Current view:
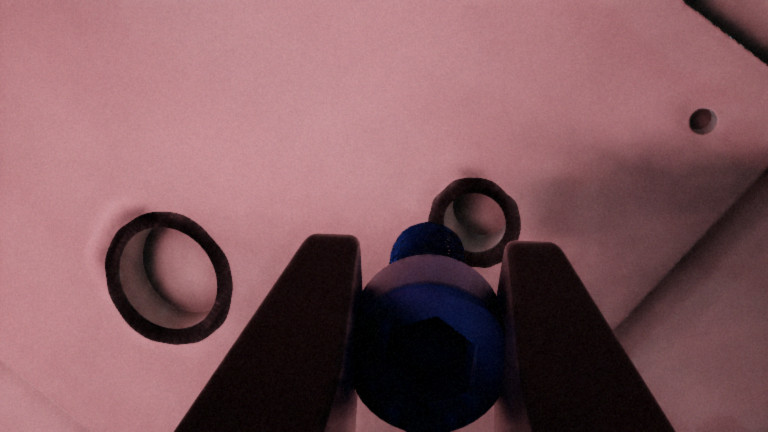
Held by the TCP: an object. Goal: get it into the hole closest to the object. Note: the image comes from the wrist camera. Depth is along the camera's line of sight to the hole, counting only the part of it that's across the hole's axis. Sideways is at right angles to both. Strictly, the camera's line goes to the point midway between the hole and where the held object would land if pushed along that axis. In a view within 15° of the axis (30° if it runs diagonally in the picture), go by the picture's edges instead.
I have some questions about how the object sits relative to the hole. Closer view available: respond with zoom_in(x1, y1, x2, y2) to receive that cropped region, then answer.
zoom_in(210, 30, 560, 380)
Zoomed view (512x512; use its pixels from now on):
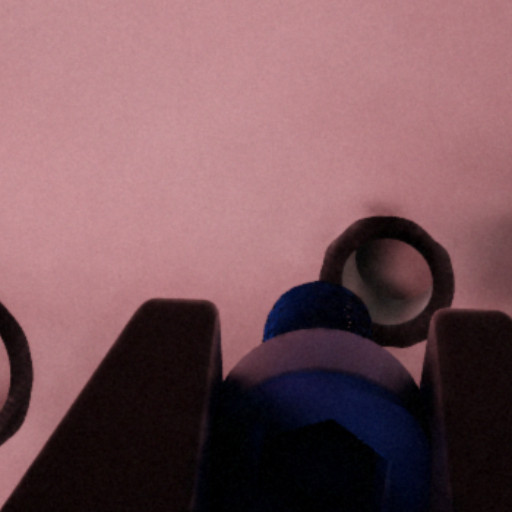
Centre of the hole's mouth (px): (386, 283)
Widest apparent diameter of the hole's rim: 92 px
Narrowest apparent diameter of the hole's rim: 87 px
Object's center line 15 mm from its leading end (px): (319, 400)
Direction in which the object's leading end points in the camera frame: [0.05, -0.24, 0.97]
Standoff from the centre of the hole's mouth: 26.4 mm
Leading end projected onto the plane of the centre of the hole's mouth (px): (365, 250)

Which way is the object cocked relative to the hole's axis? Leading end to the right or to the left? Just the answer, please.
Left

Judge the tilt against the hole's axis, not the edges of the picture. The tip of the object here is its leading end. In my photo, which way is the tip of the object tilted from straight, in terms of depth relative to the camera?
Away from the camera

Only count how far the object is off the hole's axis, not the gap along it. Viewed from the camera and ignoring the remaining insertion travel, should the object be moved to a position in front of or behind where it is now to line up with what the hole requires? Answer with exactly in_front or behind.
behind

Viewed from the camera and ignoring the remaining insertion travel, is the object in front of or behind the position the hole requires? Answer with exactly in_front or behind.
in_front

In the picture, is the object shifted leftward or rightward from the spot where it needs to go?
It's shifted leftward.

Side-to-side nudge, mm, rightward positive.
3.2 mm
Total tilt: 9.8°
